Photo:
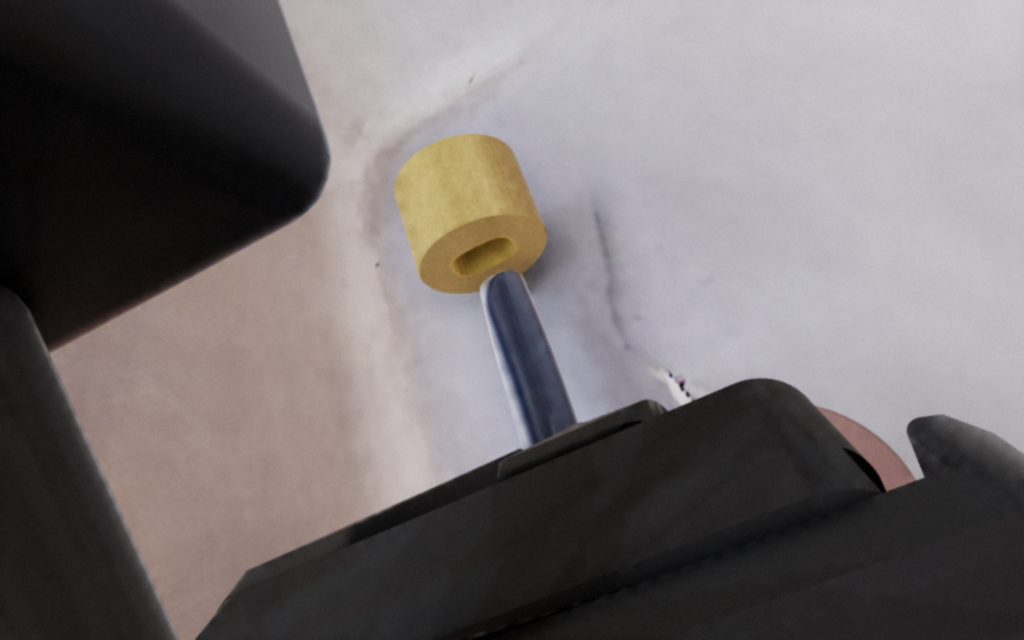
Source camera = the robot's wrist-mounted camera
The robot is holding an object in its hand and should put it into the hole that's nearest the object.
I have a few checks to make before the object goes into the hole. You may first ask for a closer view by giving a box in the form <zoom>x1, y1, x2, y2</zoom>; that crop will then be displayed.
<zoom>380, 210, 620, 450</zoom>
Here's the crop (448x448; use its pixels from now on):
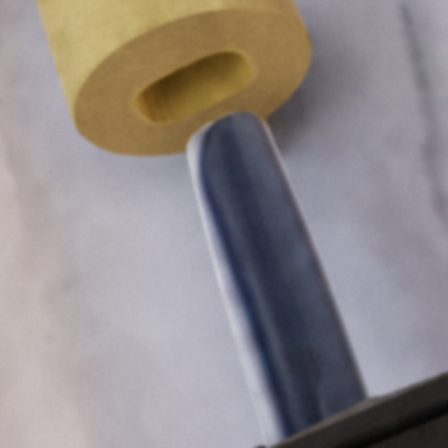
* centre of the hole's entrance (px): (194, 87)
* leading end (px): (222, 125)

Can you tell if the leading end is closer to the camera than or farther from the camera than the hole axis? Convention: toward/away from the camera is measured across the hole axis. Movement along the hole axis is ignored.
farther

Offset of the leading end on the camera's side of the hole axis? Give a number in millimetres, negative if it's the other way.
-2.3

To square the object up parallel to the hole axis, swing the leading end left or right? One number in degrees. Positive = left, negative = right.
1

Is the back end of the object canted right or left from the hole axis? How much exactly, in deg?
1 degree left
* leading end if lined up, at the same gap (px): (207, 122)

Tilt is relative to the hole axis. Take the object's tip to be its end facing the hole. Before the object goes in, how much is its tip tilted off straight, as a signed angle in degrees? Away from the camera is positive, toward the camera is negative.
+11°
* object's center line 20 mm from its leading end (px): (257, 230)
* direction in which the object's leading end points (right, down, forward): [-0.25, -0.76, 0.59]
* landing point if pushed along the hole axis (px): (209, 91)
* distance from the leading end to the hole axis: 3.1 mm
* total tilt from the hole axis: 11 degrees
